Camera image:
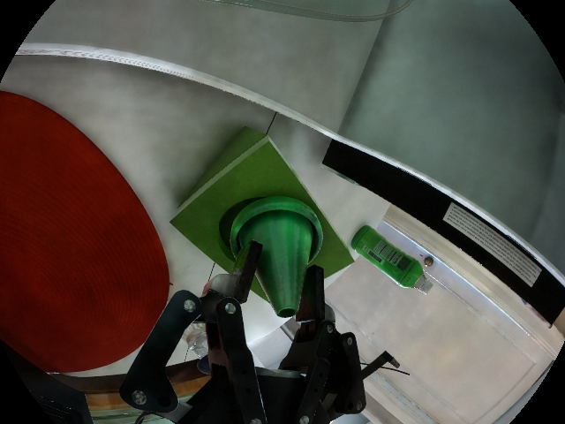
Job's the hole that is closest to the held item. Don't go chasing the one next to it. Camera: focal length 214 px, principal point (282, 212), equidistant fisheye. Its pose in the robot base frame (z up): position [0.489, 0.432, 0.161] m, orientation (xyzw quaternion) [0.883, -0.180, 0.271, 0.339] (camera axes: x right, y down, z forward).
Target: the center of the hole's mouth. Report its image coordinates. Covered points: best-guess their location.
(261, 237)
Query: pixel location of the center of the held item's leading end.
(276, 236)
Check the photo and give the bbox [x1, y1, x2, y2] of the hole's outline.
[216, 197, 306, 269]
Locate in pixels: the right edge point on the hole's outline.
(306, 233)
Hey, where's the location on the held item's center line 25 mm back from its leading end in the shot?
(279, 258)
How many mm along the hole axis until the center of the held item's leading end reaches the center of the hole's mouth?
0.6 mm
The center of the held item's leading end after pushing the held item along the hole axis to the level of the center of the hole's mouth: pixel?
(276, 235)
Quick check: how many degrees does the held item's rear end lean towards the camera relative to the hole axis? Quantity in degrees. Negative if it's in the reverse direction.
-0.6
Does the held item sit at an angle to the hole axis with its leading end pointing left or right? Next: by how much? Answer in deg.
0.3° left
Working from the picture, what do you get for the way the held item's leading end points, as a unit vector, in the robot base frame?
[0.47, -0.22, -0.85]
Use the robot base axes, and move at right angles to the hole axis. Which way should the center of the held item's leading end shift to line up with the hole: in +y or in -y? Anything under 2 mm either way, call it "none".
none
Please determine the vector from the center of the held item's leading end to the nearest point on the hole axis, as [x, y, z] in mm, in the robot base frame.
[-9.7, 0.6, -5.6]
